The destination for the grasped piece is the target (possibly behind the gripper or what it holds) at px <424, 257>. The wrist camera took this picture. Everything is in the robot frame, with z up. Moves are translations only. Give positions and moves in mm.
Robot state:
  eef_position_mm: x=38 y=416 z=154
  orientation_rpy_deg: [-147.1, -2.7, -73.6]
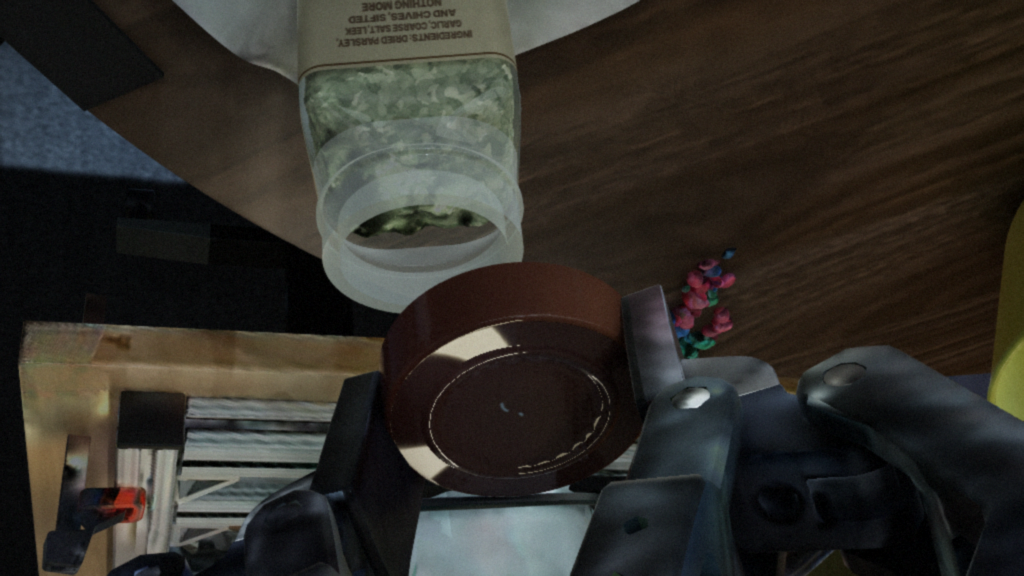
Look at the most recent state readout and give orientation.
[-147.1, -2.7, -73.6]
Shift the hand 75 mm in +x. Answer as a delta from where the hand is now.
x=75 y=0 z=0
